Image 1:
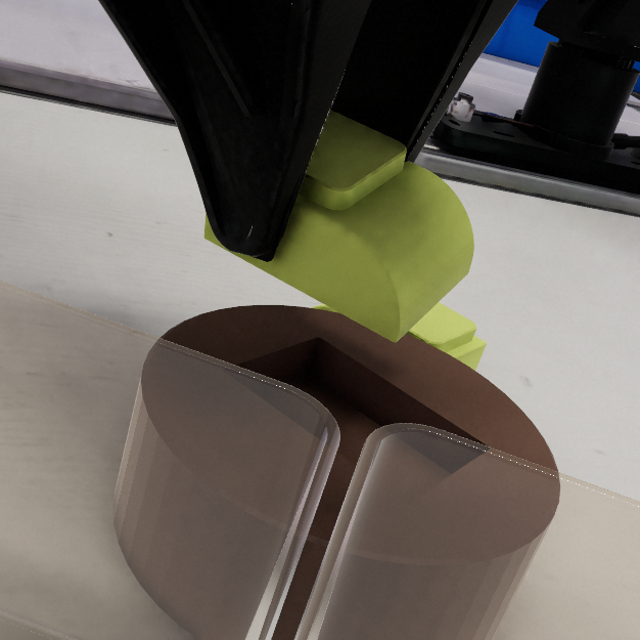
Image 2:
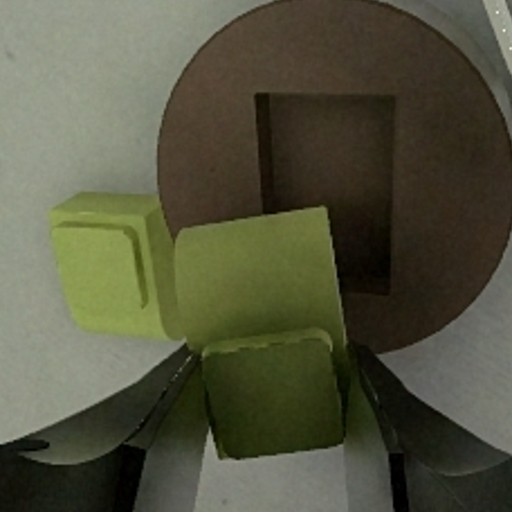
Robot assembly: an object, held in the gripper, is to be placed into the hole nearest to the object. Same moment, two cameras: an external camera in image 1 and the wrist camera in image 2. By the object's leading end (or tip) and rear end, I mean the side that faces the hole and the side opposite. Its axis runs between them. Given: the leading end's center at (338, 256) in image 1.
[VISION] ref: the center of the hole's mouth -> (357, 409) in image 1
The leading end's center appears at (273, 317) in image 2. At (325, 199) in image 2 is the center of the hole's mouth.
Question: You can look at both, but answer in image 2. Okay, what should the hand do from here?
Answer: Tilt the object's rear end 14° left and 3° down in the image, pivoting on its leading end. Turn it 8° clockwise, as seen from its rear end. Shift the object 6 mm right and 20 mm up in the image. Then push it straight in.

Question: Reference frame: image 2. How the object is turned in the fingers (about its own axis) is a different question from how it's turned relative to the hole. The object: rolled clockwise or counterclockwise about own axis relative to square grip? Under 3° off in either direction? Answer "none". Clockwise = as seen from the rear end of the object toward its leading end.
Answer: Counterclockwise
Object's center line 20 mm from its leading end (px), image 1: (353, 175)
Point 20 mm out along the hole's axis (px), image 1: (386, 326)
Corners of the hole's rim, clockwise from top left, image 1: (221, 369), (319, 336), (491, 448), (407, 502)
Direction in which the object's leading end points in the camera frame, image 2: [0.01, -0.46, 0.89]
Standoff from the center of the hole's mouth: 25 mm
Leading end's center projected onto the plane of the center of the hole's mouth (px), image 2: (300, 273)
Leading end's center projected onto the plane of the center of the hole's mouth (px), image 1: (307, 354)
